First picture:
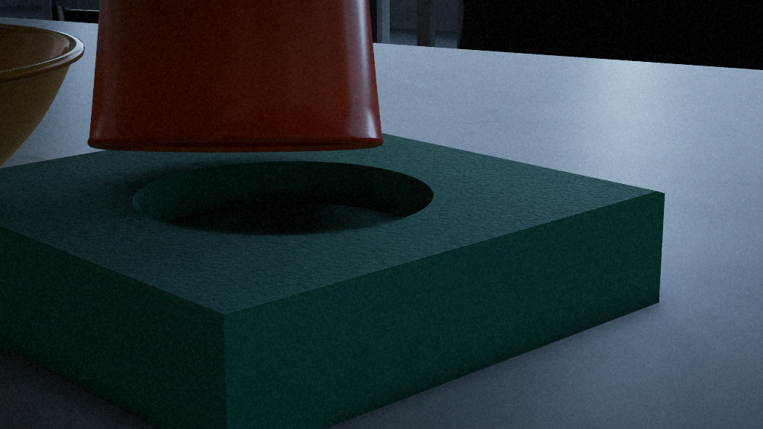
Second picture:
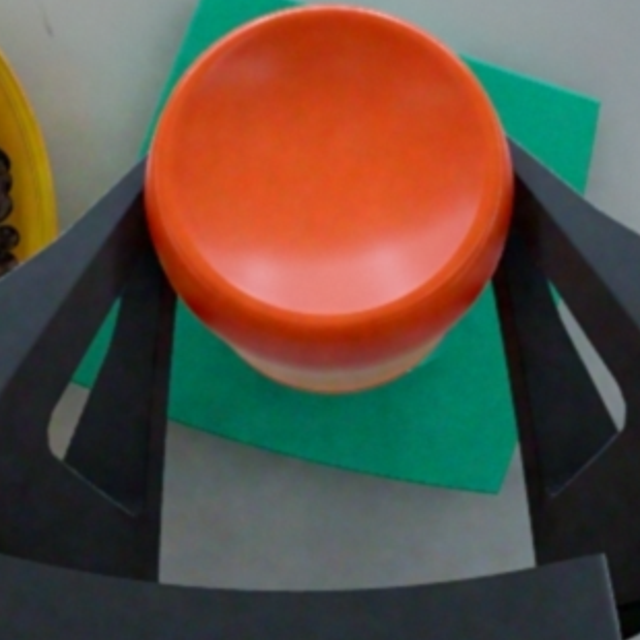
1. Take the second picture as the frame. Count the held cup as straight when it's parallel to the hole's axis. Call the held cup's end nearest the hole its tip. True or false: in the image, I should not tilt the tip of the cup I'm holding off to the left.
False
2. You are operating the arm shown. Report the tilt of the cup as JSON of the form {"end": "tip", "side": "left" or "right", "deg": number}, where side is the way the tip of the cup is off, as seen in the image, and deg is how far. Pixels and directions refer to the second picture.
{"end": "tip", "side": "right", "deg": 7}
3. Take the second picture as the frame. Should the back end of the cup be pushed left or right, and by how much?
Right, 7°
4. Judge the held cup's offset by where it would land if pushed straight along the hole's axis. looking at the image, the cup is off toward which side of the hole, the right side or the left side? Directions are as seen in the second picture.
the left side
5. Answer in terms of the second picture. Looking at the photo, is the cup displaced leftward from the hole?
Yes
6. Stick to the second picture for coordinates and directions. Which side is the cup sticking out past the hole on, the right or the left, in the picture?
left
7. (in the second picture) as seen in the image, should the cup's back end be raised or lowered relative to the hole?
it should be lowered.
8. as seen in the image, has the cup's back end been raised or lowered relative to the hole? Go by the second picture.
it's been raised.
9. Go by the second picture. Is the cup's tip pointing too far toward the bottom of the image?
Yes
